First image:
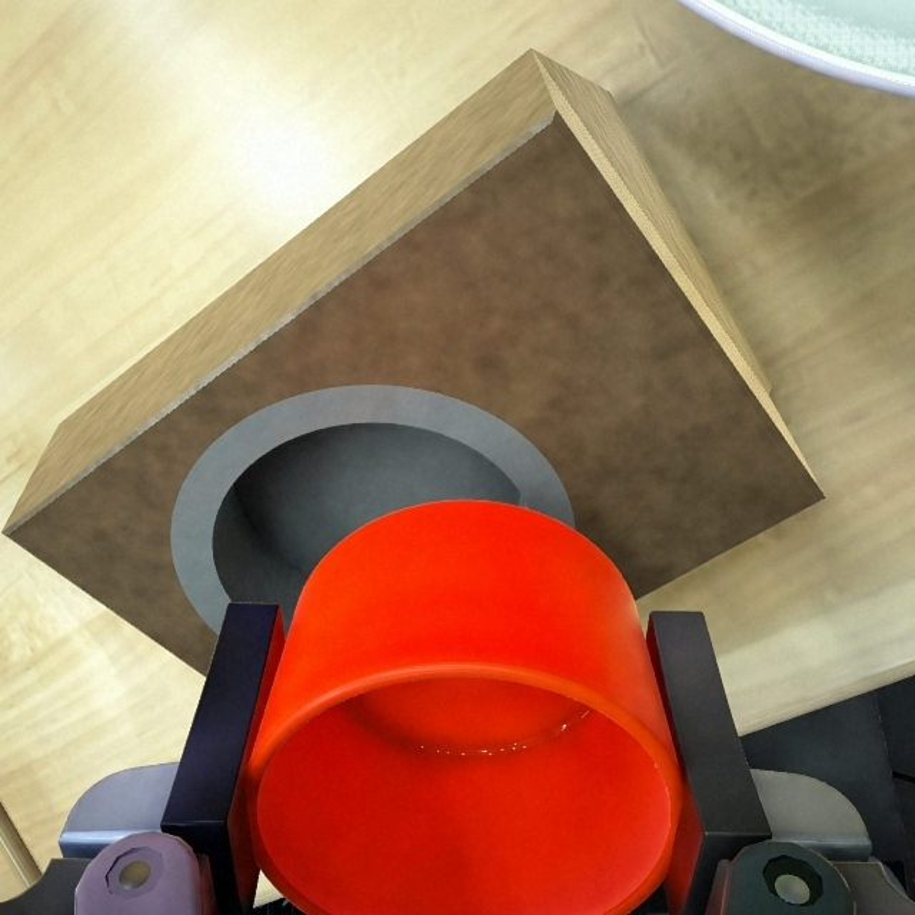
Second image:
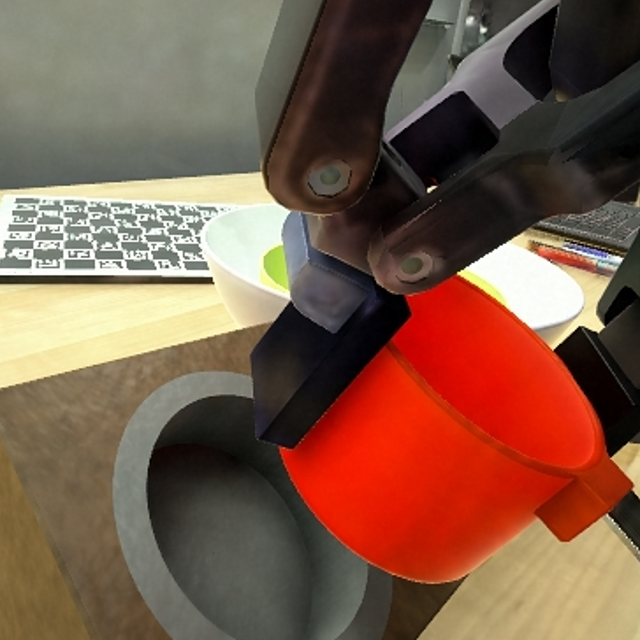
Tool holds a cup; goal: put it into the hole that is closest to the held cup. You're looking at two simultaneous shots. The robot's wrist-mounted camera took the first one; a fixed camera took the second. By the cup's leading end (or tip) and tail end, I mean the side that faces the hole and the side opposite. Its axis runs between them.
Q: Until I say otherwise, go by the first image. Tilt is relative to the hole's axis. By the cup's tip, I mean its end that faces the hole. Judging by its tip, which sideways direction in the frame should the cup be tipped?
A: Left

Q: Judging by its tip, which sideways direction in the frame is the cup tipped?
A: Right

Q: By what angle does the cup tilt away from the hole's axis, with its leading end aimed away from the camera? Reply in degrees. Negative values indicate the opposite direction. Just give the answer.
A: +4

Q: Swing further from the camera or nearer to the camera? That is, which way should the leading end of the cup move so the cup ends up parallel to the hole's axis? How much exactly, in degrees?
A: Nearer, 4 deg

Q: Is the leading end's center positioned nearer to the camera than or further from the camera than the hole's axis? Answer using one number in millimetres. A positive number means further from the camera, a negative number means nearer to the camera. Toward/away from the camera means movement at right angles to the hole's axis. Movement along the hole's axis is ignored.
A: -2.6

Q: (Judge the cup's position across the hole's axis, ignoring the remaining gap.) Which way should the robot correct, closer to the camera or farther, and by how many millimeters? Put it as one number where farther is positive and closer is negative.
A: +2.6 mm
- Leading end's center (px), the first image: (466, 631)
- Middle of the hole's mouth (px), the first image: (375, 556)
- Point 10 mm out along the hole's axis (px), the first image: (373, 598)
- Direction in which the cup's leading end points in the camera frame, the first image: [0.02, -0.52, 0.85]
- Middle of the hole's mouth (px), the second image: (265, 506)
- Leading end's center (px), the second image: (375, 464)
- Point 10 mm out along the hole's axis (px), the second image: (292, 481)
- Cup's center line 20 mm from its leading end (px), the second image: (433, 401)
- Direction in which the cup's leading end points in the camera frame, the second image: [-0.50, 0.76, 0.41]
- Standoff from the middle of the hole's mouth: 20.0 mm
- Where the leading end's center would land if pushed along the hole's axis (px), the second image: (319, 511)
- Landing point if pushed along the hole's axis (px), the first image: (460, 543)

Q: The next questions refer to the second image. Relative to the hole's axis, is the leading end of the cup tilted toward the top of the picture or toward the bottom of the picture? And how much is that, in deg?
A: Down, 5 deg

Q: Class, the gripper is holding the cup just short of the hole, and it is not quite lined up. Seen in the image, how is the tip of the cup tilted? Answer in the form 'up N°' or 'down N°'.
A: down 5°
